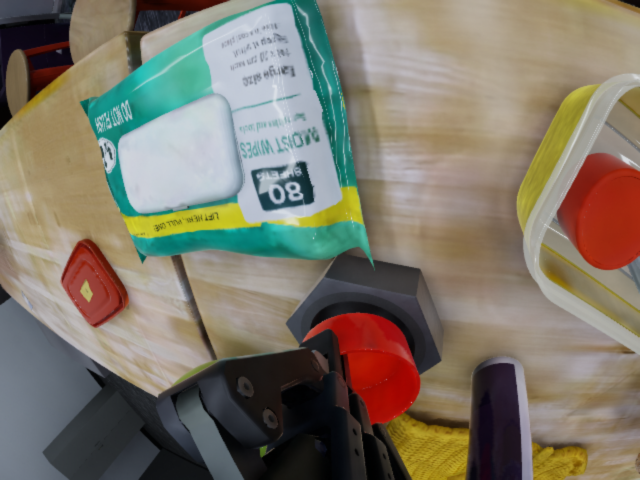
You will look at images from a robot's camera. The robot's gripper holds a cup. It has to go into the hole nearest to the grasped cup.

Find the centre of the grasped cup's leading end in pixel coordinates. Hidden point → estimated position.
[353, 354]
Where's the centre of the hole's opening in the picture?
[360, 344]
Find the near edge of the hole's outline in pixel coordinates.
[375, 305]
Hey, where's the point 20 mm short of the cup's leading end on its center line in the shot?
[355, 376]
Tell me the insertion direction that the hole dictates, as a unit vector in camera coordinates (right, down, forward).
[0.34, -0.44, 0.83]
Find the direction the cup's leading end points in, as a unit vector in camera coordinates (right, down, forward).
[0.02, -0.38, 0.93]
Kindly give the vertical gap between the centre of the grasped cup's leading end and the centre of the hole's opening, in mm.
18.9
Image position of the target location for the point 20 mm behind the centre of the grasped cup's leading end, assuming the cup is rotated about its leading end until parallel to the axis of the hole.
[344, 377]
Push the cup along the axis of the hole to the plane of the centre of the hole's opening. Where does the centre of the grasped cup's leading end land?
[360, 335]
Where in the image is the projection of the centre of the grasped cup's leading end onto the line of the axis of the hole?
[353, 363]
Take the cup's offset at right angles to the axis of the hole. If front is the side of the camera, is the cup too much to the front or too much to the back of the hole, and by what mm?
Too much to the front, 8.5 mm.
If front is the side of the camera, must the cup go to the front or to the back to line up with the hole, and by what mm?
To the back, 8.5 mm.
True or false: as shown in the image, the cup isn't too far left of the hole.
False
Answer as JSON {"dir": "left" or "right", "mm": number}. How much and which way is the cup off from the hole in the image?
{"dir": "left", "mm": 2.1}
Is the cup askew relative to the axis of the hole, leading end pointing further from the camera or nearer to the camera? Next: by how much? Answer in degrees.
9.2° further
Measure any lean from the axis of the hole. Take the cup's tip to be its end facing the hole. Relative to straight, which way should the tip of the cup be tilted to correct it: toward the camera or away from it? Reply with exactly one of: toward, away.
toward
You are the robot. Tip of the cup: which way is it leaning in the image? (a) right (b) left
b
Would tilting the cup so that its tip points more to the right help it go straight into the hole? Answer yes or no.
yes
